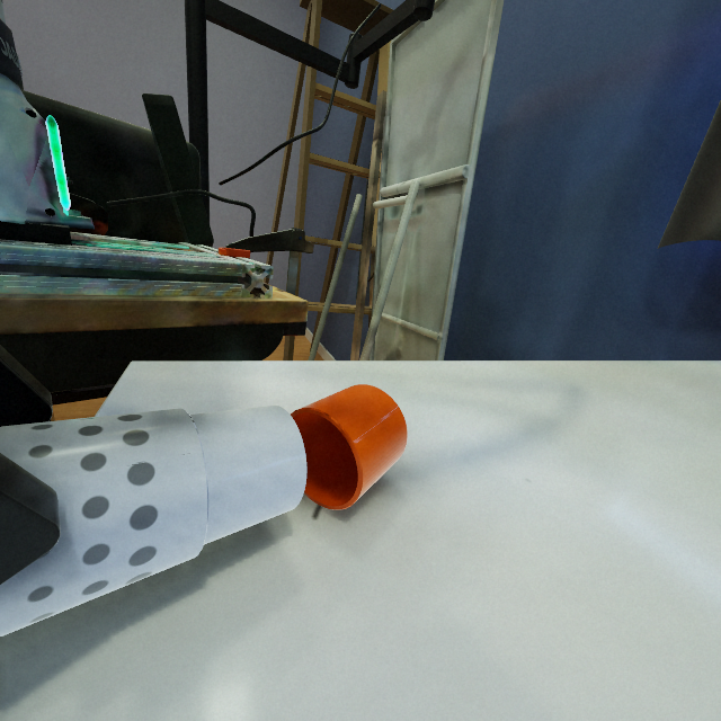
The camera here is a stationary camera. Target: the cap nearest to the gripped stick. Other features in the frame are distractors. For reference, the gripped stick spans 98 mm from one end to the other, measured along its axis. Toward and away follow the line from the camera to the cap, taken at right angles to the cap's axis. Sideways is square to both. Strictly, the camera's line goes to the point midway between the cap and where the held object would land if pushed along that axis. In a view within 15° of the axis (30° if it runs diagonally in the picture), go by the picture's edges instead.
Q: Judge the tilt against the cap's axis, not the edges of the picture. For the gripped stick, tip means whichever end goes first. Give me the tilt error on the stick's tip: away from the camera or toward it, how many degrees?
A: Toward the camera, 4°

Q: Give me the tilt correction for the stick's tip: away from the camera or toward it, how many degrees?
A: Away from the camera, 4°

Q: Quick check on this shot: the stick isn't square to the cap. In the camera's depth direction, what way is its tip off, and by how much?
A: Toward the camera, 4°

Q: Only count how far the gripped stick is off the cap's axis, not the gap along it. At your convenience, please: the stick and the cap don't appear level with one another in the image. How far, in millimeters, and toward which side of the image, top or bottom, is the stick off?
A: Toward the top, 5.5 mm

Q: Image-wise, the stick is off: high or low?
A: High

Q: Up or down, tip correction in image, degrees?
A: Up 15°

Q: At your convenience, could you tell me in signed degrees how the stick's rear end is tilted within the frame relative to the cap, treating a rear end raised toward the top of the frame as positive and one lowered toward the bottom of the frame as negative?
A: +15°
